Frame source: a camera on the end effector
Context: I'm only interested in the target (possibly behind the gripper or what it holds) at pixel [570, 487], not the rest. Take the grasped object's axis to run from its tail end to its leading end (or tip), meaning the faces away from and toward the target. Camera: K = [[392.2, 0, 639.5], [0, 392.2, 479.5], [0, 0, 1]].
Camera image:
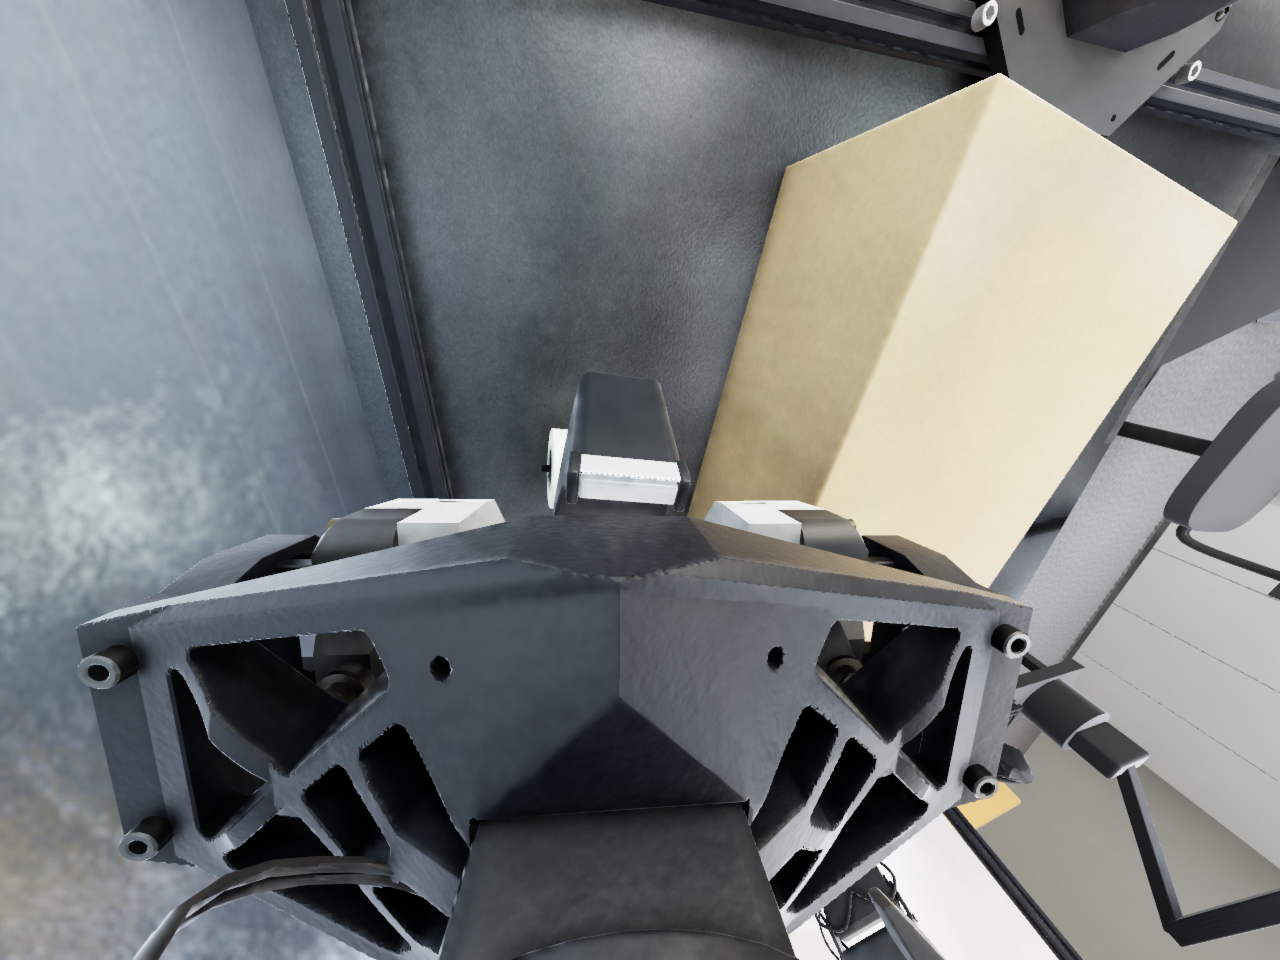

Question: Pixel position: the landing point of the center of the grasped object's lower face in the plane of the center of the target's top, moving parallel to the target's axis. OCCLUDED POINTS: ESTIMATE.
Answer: (590, 485)
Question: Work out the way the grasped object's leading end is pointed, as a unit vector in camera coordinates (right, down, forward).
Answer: [-0.08, -0.60, 0.80]
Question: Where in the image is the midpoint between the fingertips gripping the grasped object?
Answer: (603, 532)
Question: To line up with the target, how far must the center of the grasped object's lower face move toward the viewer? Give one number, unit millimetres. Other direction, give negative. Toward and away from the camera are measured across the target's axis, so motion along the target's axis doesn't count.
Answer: 3.0
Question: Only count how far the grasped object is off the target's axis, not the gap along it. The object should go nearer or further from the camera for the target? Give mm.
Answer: Nearer, 3.0 mm.
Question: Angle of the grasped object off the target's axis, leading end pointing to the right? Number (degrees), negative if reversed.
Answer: 12
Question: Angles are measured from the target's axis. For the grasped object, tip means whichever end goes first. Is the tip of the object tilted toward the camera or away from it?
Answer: toward
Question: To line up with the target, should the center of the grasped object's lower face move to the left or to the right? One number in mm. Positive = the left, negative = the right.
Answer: 11.4
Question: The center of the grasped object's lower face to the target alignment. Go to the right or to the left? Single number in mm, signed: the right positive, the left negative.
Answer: -11.4
